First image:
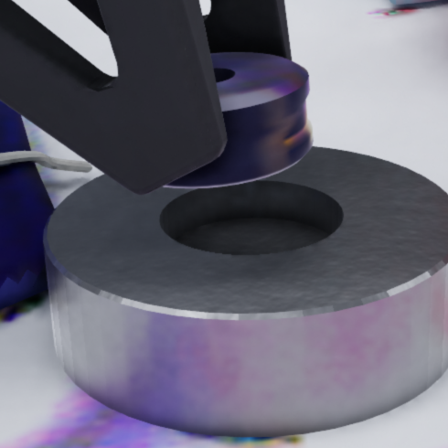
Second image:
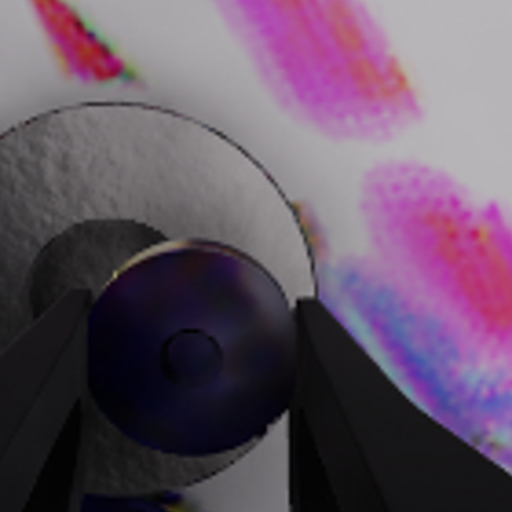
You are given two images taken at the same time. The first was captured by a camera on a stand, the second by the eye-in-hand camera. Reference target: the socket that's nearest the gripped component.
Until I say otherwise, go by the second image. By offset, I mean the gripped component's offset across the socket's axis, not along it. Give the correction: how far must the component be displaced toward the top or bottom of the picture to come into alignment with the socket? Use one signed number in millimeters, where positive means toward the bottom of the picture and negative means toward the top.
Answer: -1.1 mm

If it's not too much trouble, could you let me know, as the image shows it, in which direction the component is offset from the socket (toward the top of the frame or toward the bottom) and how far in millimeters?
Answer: Toward the bottom of the frame, 1.1 mm

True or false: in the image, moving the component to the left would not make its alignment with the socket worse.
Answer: True

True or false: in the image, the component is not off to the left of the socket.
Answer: True

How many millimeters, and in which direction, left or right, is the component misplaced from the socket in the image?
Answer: 12.9 mm, right

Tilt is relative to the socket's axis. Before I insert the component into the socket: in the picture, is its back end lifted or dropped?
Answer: Dropped

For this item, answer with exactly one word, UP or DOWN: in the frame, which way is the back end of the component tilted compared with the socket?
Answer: DOWN
